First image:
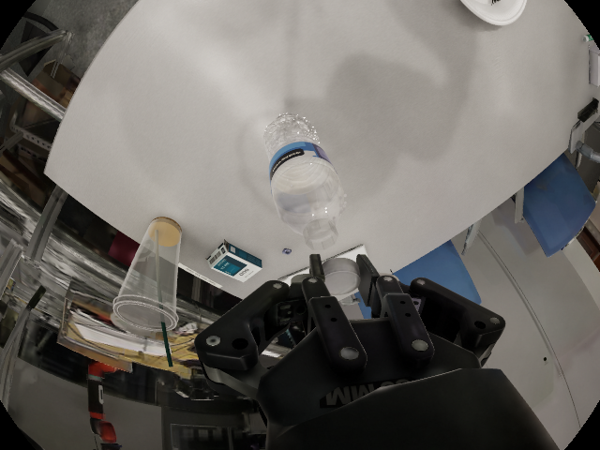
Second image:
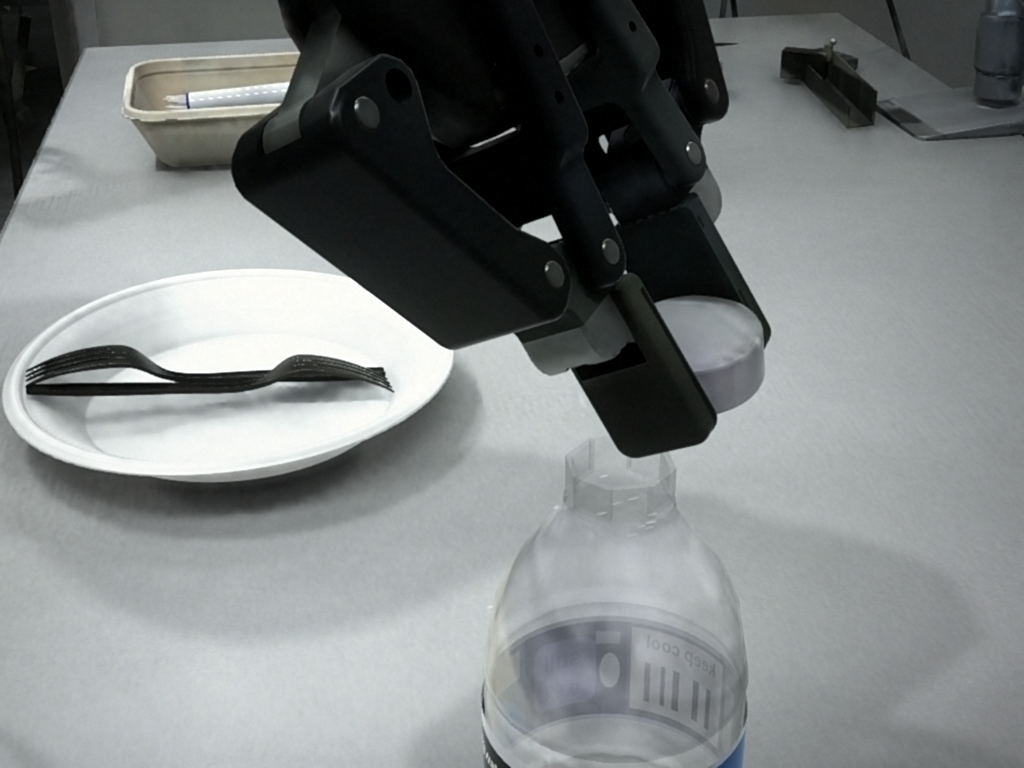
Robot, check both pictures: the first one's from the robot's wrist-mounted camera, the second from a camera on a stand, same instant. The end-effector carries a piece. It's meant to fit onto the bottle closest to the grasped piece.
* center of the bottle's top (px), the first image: [322, 239]
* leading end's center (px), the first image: [338, 270]
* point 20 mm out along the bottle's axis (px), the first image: [329, 261]
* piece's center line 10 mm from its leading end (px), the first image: [339, 282]
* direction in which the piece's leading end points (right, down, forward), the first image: [0.00, -0.65, 0.76]
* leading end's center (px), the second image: [694, 378]
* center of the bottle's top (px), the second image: [620, 461]
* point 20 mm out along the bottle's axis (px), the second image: [622, 379]
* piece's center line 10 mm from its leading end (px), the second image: [691, 338]
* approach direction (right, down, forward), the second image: [0.01, 0.89, 0.46]
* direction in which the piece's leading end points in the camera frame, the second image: [0.14, 0.82, 0.56]
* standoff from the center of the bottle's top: 19.3 mm
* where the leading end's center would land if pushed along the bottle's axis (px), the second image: [690, 457]
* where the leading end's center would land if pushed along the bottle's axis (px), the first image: [331, 250]
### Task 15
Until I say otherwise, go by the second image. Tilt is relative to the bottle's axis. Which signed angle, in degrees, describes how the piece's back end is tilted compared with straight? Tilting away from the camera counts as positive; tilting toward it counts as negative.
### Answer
-8°
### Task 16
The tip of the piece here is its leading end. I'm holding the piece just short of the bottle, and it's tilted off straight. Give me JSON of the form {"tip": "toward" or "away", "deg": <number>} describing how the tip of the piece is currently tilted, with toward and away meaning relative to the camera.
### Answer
{"tip": "away", "deg": 8}
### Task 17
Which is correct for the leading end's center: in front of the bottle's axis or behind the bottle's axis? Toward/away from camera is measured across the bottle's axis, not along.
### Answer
behind
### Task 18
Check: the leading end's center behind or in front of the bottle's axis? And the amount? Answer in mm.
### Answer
3.0 mm behind
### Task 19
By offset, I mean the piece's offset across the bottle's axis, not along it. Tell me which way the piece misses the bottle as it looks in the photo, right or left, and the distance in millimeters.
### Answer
Right, 15.0 millimeters
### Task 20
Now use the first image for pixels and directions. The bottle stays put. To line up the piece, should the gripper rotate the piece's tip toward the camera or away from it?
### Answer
Rotate the tip 6° toward the camera.
